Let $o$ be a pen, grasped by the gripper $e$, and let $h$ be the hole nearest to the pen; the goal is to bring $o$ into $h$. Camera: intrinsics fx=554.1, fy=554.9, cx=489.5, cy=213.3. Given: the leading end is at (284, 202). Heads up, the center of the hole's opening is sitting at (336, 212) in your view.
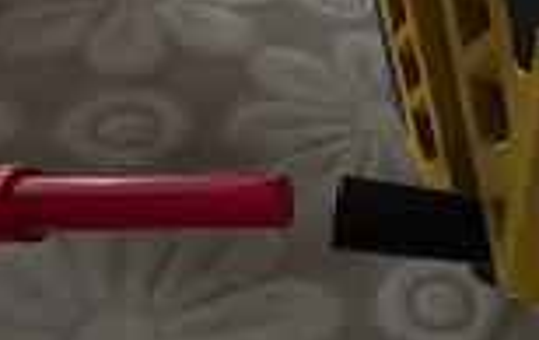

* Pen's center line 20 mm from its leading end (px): (139, 203)
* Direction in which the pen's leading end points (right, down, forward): [1.00, -0.01, -0.04]
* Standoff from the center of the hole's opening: 6.7 mm
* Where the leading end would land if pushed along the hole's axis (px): (336, 208)
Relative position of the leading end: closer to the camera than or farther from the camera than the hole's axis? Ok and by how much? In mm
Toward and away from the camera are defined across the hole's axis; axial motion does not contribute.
Hard to tell from this view: probably between 13.0 mm closer and 14.0 mm farther. I'd look again from closer, or from another side.
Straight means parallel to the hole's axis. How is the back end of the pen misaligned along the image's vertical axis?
Tilted down
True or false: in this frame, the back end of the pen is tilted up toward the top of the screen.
False
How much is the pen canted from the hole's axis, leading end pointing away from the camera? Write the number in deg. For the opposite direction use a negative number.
-22
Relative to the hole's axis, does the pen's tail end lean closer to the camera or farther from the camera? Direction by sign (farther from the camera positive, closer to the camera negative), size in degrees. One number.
22
